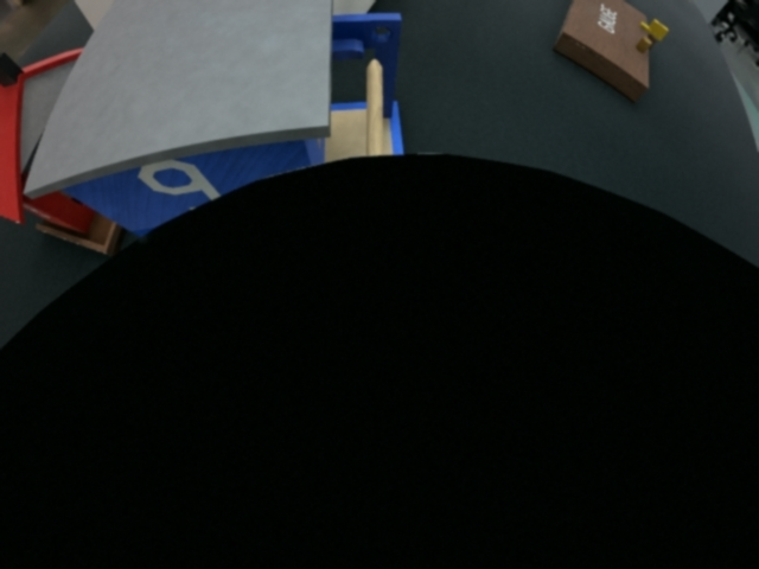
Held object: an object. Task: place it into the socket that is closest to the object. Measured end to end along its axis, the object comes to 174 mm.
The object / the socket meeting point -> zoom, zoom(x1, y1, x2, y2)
zoom(300, 0, 420, 120)
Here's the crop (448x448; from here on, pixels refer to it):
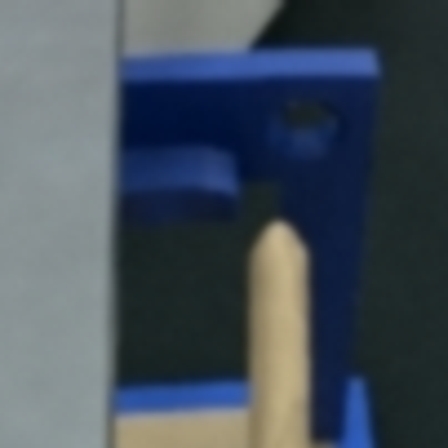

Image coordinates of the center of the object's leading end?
[278, 228]

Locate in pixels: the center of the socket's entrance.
[306, 129]

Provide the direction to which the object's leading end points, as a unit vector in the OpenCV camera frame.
[0.00, -1.00, 0.00]

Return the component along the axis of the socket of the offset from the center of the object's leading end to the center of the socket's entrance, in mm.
27.0

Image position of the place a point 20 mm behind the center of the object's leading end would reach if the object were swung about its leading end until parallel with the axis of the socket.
[287, 322]

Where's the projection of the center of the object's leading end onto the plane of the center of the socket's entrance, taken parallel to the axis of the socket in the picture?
[269, 121]

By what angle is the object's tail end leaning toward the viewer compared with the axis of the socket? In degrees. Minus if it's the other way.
-10

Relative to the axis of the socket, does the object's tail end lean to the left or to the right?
Left

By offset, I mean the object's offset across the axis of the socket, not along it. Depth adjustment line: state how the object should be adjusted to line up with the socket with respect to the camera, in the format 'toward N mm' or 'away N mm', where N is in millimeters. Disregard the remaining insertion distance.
away 2.5 mm

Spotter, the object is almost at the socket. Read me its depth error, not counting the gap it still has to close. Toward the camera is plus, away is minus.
+2.5 mm
